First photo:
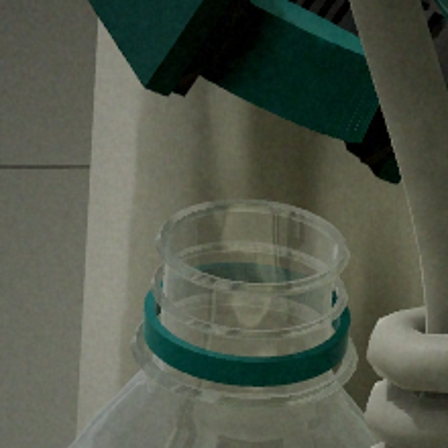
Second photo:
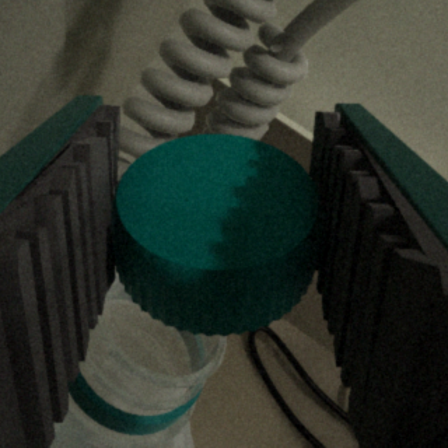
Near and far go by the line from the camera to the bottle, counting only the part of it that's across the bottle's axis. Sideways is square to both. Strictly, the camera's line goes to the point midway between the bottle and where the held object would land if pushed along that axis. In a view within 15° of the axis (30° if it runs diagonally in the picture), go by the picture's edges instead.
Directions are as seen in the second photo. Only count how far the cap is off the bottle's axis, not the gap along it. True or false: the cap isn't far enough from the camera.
True

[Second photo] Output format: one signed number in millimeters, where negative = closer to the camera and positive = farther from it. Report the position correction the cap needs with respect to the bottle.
3.2

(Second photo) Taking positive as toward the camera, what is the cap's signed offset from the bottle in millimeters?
+3.2 mm

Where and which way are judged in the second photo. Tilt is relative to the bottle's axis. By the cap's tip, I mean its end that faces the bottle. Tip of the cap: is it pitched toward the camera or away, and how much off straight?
Away, 16°

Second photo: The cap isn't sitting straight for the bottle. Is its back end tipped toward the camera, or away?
Toward

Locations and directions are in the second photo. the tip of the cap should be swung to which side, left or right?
left
